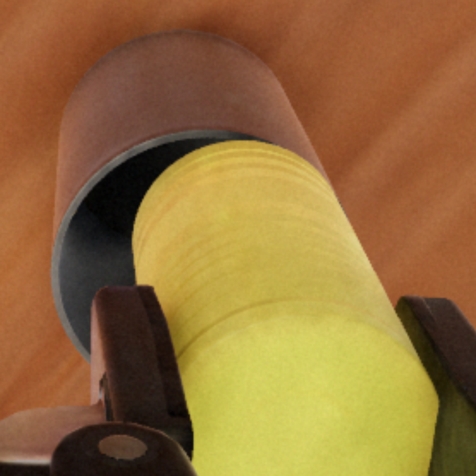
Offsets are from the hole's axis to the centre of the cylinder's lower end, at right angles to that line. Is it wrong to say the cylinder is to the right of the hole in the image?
No
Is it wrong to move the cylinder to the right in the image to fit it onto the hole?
Yes
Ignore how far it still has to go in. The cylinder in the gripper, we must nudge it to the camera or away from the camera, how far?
Away from the camera, 4.8 mm.
